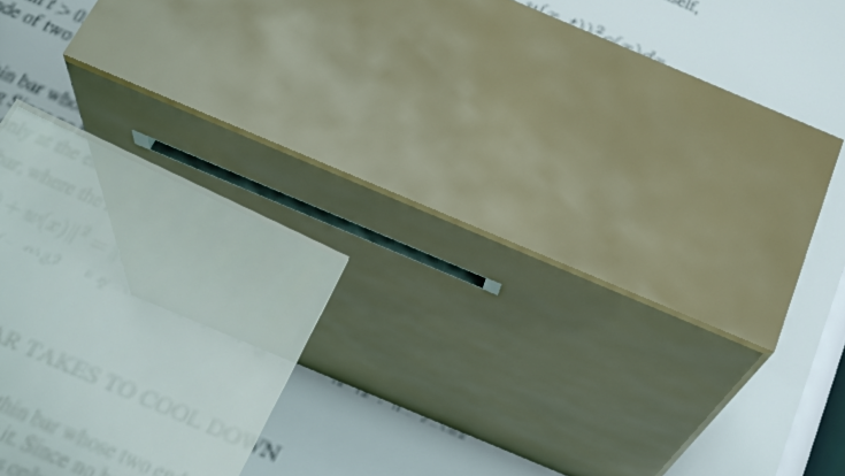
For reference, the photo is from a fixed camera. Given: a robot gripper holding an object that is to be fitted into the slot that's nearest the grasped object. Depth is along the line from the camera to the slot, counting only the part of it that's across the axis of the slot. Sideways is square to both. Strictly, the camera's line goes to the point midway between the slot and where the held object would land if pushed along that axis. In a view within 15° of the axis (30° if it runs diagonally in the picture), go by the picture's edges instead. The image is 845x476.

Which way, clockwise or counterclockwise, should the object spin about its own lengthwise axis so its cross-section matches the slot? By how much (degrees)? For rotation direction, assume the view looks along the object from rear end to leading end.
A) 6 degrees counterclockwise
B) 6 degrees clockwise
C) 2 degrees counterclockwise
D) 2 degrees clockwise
A
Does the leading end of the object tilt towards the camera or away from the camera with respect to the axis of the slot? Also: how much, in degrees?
0 degrees
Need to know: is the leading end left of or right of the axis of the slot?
left
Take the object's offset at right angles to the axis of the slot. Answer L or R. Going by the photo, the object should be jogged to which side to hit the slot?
R
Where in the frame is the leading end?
(185, 182)
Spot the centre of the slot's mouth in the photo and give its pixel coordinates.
(316, 213)
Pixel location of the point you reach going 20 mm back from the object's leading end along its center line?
(102, 322)
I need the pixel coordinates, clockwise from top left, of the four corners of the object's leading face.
(16, 98), (349, 256), (347, 262), (18, 106)
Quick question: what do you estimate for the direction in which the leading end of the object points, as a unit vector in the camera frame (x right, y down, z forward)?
[0.34, -0.83, 0.45]
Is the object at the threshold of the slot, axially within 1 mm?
no
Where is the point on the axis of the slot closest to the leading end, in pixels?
(305, 235)
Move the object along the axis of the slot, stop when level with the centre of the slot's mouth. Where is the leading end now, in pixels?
(197, 160)
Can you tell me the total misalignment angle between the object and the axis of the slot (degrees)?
1 degree
